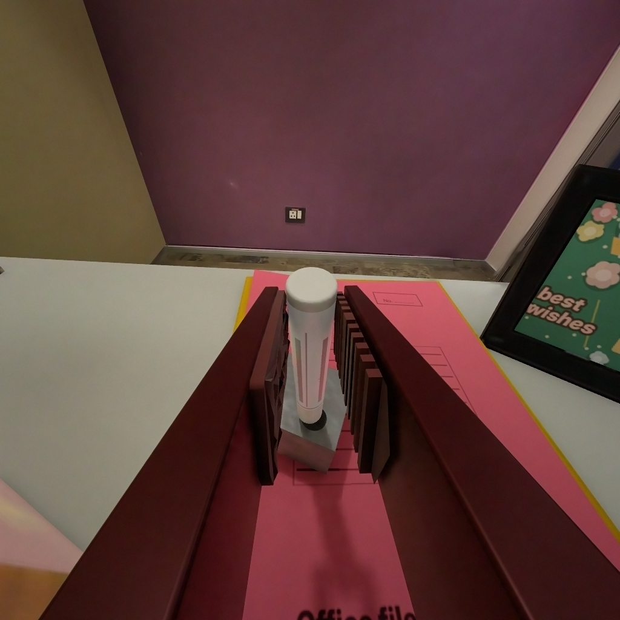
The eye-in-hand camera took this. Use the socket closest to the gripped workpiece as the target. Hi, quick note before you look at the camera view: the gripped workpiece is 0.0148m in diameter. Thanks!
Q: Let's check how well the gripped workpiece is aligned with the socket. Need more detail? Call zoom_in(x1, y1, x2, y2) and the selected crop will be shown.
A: zoom_in(250, 340, 350, 440)
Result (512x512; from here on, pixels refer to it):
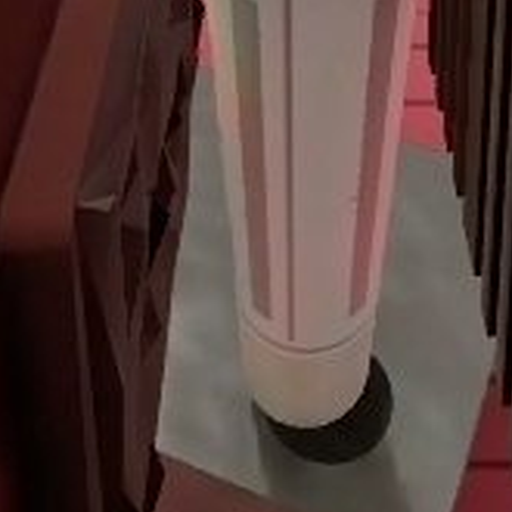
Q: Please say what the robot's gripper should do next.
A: Swing the gripped workpiece's back end 3° right and 8° to the far side, pivoting on its leading end. Shift the gripped workpiece 3.2 mm right and 1.2 mm to the near side. Then push it straight in.
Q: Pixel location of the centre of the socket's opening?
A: [327, 397]
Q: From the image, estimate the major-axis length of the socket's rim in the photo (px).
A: 133
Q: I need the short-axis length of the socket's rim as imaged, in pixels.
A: 126
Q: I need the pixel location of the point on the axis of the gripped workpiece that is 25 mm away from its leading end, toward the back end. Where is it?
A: [307, 282]
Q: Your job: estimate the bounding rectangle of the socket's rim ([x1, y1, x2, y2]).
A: [263, 335, 393, 463]
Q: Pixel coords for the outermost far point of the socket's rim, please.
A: [338, 335]
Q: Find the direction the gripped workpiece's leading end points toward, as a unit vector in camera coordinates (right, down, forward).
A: [-0.01, 0.64, 0.77]
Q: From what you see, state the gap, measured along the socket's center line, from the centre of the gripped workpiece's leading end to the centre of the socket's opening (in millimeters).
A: 4.5
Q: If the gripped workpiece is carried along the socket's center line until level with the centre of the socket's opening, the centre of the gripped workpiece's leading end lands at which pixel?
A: [302, 381]
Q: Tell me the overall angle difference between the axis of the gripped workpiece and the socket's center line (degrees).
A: 9
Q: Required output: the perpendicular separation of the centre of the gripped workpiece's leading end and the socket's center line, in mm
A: 3.5
